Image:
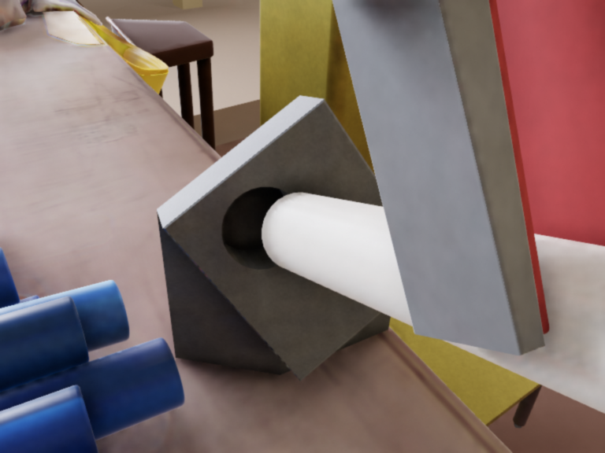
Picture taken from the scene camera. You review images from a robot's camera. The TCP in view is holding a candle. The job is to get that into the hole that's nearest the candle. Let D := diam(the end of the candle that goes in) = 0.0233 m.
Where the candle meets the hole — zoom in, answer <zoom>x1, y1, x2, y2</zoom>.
<zoom>180, 90, 410, 320</zoom>
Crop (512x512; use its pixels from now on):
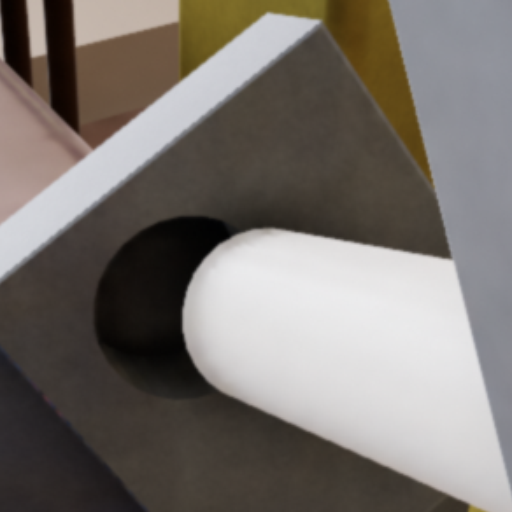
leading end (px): (258, 313)
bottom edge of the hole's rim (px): (189, 399)
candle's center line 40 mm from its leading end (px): (428, 366)
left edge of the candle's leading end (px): (179, 323)
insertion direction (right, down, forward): [-0.31, -0.25, 0.92]
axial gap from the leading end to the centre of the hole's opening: 5.5 mm
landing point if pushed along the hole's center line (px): (247, 303)
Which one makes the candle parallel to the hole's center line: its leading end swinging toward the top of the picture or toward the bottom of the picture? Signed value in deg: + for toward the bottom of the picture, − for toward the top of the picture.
-6
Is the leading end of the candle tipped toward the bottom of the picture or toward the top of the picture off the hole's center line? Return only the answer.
down
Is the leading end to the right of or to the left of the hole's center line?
right
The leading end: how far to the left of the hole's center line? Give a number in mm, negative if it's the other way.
-8.4
